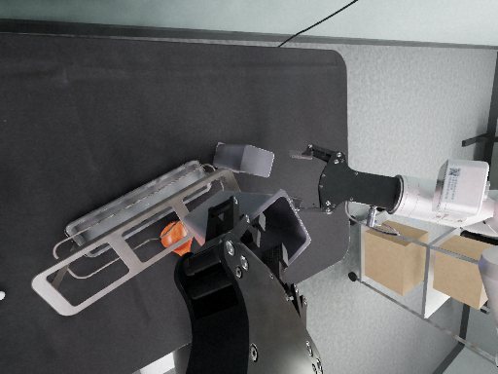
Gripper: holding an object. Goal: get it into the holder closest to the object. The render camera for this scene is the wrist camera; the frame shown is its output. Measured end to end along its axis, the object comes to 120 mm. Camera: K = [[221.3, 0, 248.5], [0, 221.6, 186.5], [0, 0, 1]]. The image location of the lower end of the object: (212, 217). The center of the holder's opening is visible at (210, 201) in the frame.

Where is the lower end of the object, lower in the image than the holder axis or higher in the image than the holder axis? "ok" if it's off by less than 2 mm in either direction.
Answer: Lower

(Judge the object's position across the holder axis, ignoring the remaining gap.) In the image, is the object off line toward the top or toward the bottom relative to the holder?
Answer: Toward the bottom

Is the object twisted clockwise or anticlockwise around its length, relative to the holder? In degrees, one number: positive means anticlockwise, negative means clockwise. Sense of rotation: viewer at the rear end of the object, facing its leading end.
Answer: +4.4

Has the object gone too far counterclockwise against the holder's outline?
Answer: Yes

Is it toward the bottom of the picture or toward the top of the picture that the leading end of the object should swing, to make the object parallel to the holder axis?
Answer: Up

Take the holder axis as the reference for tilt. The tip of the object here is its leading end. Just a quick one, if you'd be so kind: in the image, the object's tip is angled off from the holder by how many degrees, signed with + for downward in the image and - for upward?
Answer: +7.9°

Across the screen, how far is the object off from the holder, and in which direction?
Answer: 9.4 mm to the left
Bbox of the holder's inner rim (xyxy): [181, 174, 237, 228]
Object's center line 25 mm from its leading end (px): (220, 221)
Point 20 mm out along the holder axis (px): (216, 204)
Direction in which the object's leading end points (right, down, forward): [-0.47, -0.03, 0.88]

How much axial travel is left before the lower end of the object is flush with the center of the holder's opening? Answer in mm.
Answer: Hard to tell at this size: probably 29 to 59 mm. A closer look would settle it.
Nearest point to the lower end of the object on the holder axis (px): (220, 207)
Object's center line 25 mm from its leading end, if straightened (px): (220, 224)
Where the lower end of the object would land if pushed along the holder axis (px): (204, 210)
